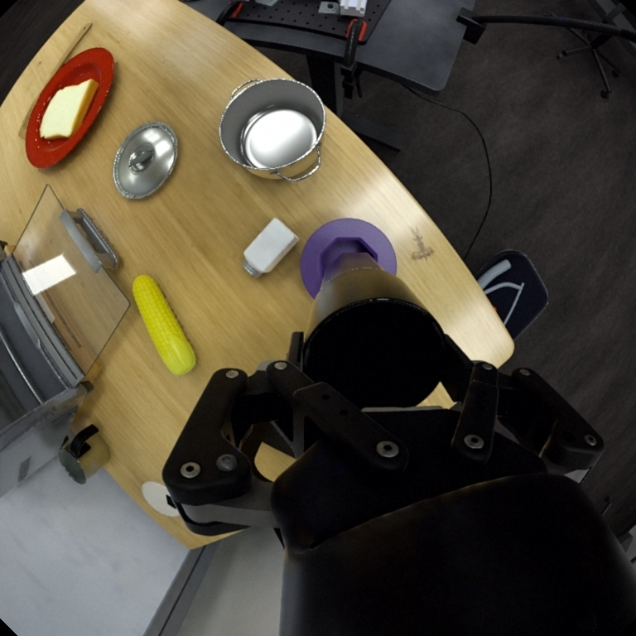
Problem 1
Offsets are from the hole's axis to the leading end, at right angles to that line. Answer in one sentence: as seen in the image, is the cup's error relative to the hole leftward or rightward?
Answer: Its error is rightward.

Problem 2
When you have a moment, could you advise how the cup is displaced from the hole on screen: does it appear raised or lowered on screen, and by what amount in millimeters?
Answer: Lowered, 12 mm

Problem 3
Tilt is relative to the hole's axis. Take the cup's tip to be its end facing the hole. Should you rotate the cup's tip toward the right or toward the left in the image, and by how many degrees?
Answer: Toward the right, 3°

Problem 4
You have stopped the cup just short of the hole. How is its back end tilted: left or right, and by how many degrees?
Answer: Right, 3°

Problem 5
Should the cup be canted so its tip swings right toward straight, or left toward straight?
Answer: Right

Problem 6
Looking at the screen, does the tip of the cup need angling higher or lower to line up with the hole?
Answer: Lower
